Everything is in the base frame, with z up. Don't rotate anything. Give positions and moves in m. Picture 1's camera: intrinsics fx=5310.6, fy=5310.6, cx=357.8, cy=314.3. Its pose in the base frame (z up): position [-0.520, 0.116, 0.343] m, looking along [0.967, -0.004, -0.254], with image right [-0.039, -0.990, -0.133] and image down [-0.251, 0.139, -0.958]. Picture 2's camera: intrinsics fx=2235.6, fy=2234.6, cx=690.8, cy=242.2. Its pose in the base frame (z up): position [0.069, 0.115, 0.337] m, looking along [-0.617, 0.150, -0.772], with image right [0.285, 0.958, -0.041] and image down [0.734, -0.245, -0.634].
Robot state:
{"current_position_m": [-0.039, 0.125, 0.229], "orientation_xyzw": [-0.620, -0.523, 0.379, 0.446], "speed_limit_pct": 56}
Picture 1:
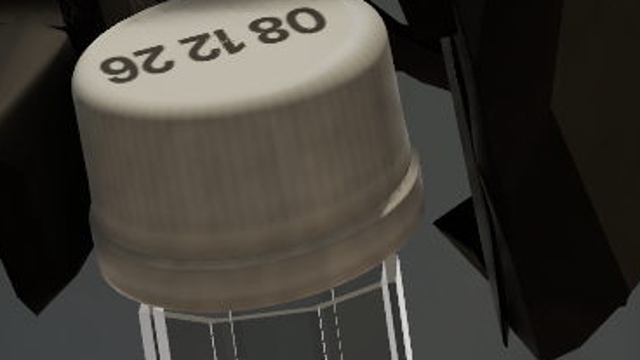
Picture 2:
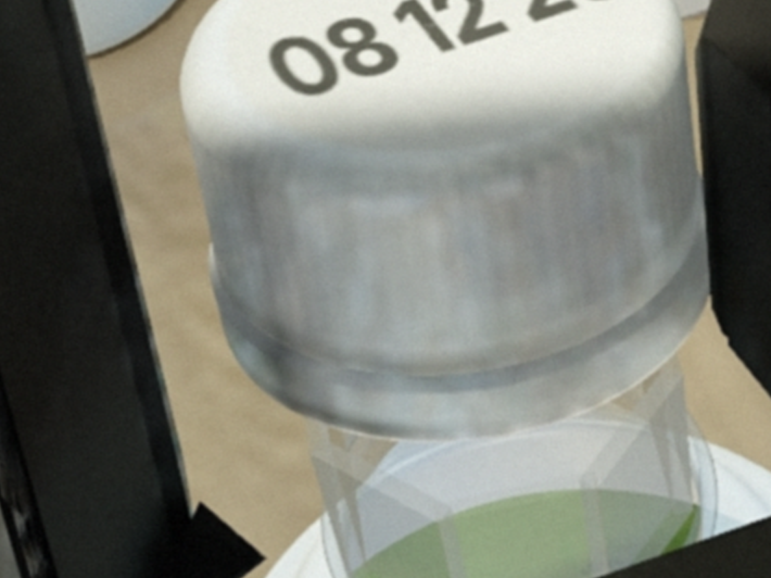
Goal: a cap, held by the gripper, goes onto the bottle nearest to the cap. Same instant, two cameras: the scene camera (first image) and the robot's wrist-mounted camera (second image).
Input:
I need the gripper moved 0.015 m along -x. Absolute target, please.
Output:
[-0.054, 0.125, 0.229]

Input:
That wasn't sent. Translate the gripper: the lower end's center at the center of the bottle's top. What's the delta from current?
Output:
[0.002, 0.000, -0.005]
